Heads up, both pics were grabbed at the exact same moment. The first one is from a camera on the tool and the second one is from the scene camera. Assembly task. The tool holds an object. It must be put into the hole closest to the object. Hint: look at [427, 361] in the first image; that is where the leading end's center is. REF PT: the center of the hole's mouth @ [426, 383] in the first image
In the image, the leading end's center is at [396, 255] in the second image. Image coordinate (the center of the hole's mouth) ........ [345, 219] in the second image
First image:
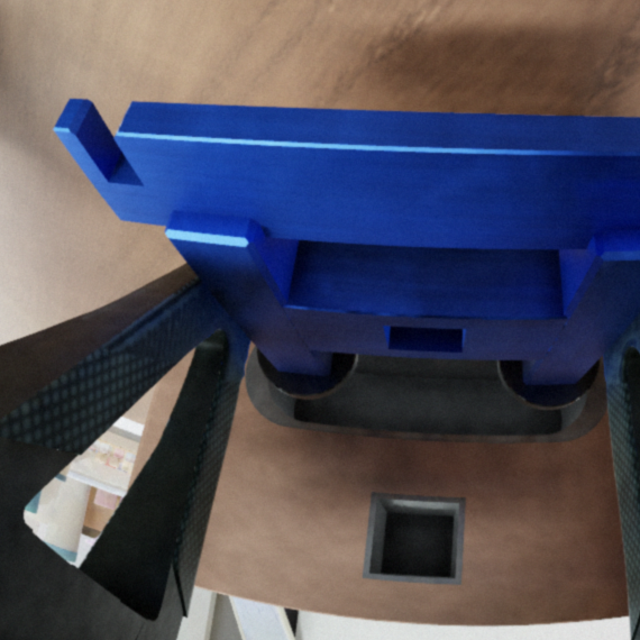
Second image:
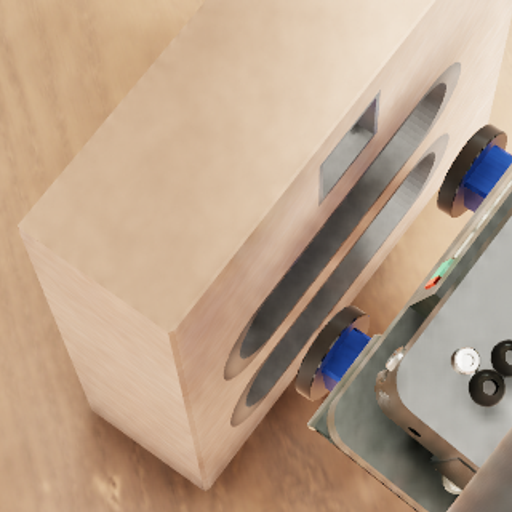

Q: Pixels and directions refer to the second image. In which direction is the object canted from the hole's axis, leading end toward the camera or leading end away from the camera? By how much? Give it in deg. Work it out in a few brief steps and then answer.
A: If it were straight, the object would be seen about 80° from end-on
It's seen about 75° from end-on
Its rear end leans 80 - 75 = 5° toward the camera, so its leading end points away from the camera
Final answer: Away, 5 deg
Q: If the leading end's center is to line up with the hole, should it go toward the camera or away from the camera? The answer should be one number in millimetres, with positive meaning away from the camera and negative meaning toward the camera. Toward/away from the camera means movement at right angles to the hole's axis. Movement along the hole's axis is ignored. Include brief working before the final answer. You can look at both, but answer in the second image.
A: The second image: leading end at [396, 255], hole at [345, 219]
The first image: leading end at [427, 361], hole at [426, 383]
Let g be the gap along the axis, d the offset away from the second image's camera, and s the offset downward in the second image
s ≈ 0.4 mm
In the second image it looks 13.5 mm out along the axis: 0.98 g + 0.2 d = 13.5
In the first image it looks 5.0 mm out along the axis: 0.32 g + 0.92 d + 0.23 s = 5.0
Solving: g = 13.7 mm, d = 0.6 mm
Final answer: -0.6
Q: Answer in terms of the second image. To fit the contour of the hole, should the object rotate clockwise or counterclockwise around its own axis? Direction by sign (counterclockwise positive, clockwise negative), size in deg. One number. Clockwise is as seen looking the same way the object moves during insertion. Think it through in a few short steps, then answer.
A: Across its leading end, its midline runs from [294, 387] to [493, 129]
Matched to the hole, that would run from [294, 387] to [493, 130]
So it's rolled about 1° counterclockwise
Final answer: -1
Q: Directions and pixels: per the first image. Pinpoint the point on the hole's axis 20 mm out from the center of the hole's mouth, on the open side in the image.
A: [426, 353]
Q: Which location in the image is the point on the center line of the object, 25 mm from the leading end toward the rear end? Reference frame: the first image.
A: [427, 324]
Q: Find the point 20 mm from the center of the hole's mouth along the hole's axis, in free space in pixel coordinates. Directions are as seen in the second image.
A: [420, 270]
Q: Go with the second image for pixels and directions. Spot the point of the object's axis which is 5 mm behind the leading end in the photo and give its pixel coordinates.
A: [414, 267]
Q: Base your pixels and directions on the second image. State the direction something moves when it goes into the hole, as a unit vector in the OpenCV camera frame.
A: [-0.81, -0.56, 0.19]
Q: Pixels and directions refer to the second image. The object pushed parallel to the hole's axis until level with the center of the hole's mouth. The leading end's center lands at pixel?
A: [344, 221]
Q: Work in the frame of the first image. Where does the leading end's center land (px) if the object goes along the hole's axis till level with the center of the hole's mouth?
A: [427, 381]
